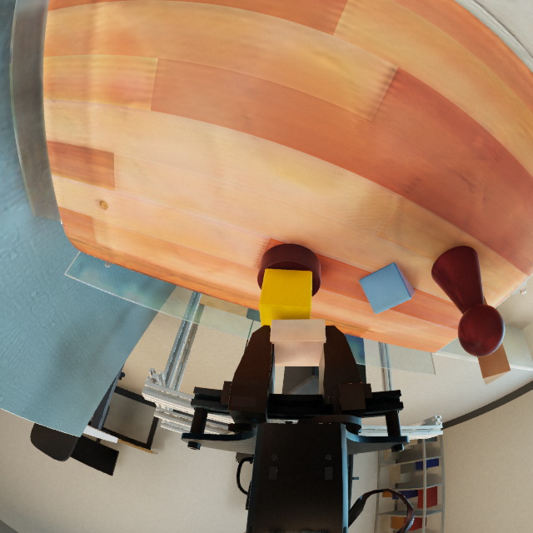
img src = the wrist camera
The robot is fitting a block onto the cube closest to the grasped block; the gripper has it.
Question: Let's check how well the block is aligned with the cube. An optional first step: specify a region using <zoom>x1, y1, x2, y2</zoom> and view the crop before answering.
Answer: <zoom>230, 260, 390, 420</zoom>
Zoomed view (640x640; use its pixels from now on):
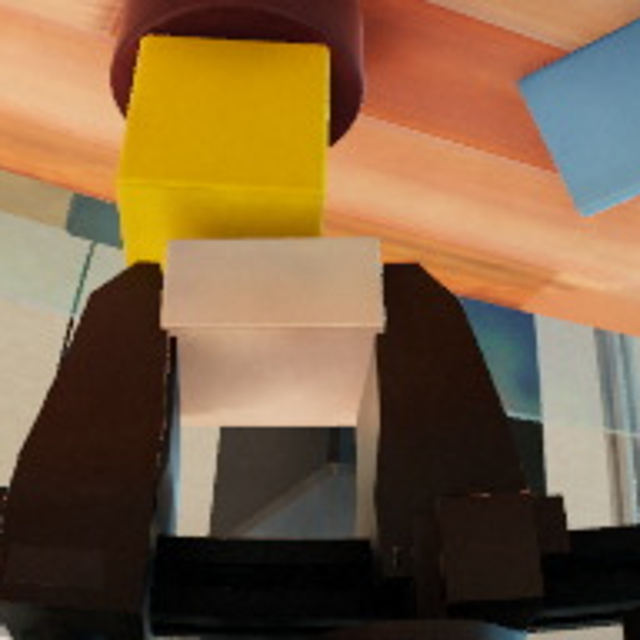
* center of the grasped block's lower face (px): (272, 295)
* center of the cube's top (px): (219, 247)
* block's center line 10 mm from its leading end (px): (272, 355)
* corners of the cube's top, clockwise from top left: (112, 181), (327, 195), (312, 304), (126, 290)
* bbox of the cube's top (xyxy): [112, 181, 327, 304]
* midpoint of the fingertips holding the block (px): (272, 302)
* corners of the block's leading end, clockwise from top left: (166, 237), (378, 234), (364, 344), (180, 345)
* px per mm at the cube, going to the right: 7.0
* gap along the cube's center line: 5 mm
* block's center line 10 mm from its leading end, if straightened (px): (268, 356)
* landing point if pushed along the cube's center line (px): (274, 268)
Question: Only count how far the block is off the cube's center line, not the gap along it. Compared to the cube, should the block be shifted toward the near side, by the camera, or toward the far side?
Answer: Toward the near side, 4 mm.
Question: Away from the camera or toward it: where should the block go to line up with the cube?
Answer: Toward it
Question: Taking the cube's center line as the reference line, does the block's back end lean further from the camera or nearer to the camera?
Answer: nearer
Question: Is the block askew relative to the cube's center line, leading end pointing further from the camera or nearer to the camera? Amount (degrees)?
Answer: further, 3 degrees
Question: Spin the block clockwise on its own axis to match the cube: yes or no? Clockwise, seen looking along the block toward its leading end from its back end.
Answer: yes
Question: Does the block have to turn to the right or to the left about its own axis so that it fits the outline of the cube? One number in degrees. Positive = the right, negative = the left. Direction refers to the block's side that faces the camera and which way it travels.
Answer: +3
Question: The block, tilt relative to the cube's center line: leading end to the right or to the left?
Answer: left
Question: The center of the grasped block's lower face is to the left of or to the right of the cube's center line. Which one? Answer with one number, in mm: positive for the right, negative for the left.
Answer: +8
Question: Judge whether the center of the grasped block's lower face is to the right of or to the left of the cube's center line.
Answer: right
